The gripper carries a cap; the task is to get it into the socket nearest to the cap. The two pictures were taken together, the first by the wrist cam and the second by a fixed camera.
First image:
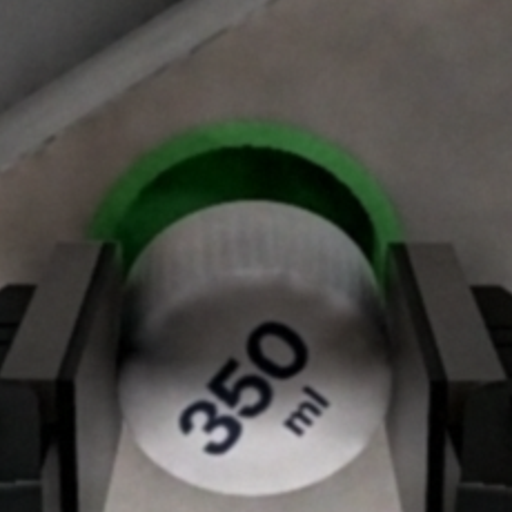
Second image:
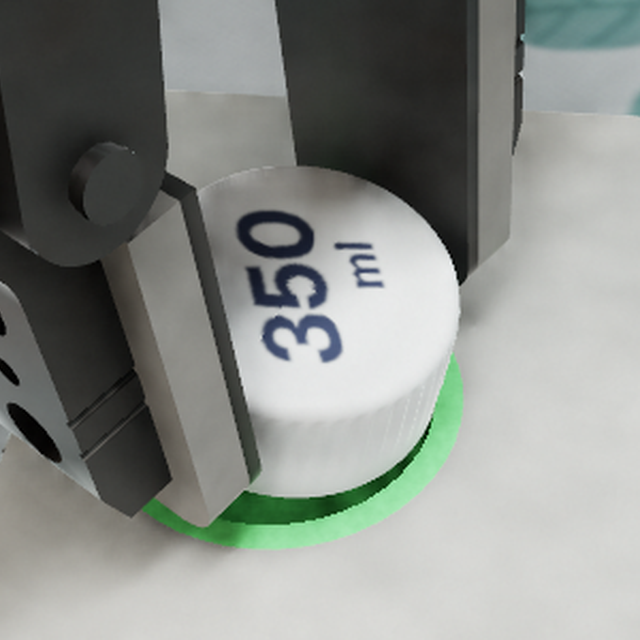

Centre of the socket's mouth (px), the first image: [244, 278]
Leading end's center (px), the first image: [250, 311]
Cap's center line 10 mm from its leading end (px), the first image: [254, 365]
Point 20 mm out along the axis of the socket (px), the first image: [252, 355]
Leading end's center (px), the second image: [289, 369]
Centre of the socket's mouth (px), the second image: [276, 394]
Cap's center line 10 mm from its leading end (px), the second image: [297, 308]
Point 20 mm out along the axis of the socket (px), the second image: [261, 254]
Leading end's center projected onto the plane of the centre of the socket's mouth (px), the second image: [292, 401]
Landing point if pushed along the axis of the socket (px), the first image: [248, 293]

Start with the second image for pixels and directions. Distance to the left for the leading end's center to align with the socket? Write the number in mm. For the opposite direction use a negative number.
1.6

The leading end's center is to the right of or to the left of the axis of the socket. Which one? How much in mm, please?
Right, 1.6 mm

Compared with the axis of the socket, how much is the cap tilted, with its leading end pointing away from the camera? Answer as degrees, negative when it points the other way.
8

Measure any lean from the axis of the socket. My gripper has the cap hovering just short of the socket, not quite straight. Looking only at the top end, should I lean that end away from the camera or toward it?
Away from the camera.

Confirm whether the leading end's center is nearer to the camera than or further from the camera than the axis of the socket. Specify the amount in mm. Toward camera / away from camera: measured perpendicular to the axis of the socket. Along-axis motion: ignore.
Nearer, 1.1 mm

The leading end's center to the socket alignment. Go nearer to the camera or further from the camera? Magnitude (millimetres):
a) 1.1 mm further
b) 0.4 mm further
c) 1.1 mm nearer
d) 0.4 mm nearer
a

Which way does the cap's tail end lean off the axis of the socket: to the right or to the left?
Right

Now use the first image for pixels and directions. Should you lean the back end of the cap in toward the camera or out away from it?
toward

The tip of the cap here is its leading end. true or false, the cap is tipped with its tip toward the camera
true
